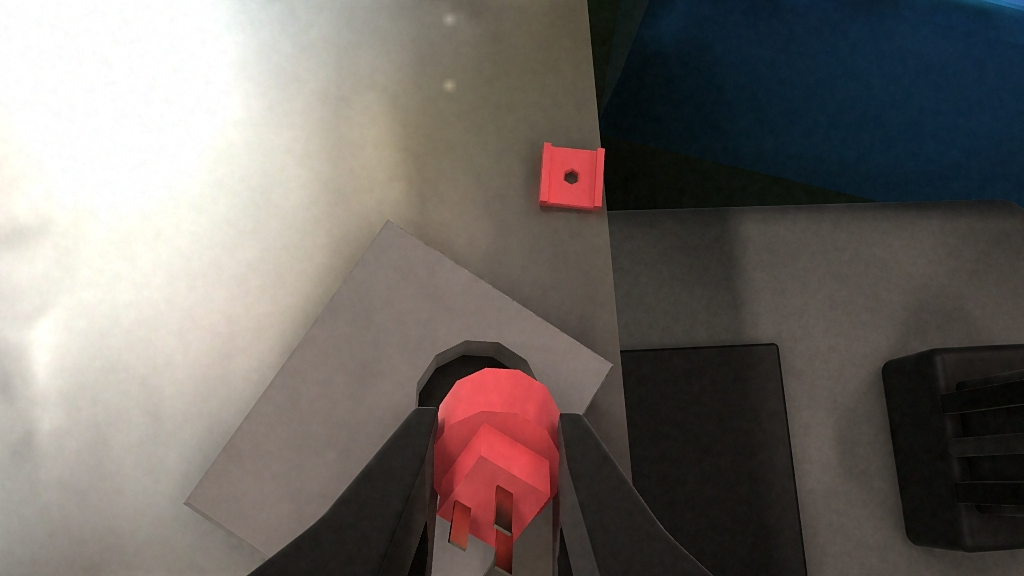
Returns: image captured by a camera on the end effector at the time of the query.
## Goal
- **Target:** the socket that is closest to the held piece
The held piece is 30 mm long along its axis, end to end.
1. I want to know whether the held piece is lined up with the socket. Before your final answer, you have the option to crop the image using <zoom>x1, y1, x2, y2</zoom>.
<zoom>230, 136, 670, 576</zoom>
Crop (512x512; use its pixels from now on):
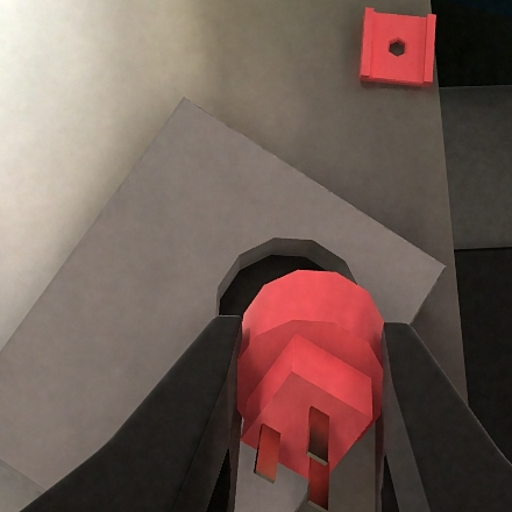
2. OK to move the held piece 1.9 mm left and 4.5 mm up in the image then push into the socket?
No. Tilt the held piece's tail end 5.4 degrees right and 31.8 degrees up in the image, pivoting on its bottom. Then make that move, and guide it straight in.
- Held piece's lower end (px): (313, 330)
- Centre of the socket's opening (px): (289, 311)
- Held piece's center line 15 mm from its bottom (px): (308, 396)
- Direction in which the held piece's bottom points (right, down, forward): [0.02, -0.33, 0.95]
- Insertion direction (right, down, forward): [-0.08, 0.22, 0.97]
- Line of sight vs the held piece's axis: 27.8 degrees
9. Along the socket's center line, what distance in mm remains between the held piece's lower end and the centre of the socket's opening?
Can't tell exactly when looking along the axis: roughly 15 to 31 mm. A side view would help.
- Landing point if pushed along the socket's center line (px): (302, 342)
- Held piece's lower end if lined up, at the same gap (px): (298, 294)
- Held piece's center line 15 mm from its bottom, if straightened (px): (323, 321)
